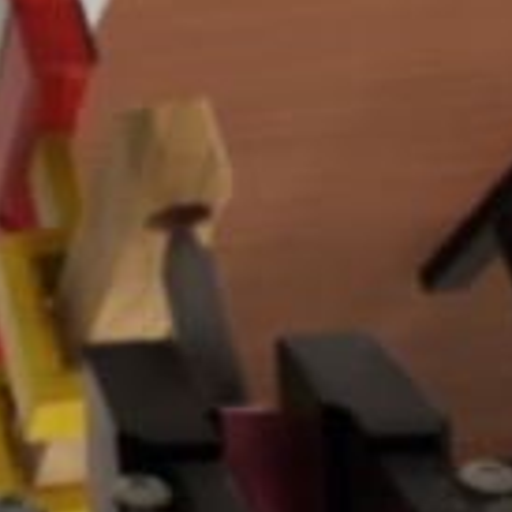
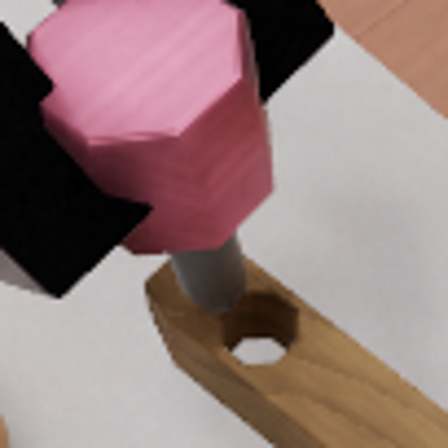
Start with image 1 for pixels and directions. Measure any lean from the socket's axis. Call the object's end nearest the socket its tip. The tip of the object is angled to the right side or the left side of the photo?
It is angled to the right side.
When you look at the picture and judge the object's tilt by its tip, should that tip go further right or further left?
The tip should go further left.
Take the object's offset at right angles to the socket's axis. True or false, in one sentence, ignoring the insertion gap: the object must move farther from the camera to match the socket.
True, it must move farther from the camera.
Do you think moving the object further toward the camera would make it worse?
Yes
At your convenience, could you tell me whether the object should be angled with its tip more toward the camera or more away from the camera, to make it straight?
Toward
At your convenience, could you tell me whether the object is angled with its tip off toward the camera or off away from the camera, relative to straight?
Away
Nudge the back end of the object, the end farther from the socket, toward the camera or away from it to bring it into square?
Away from it
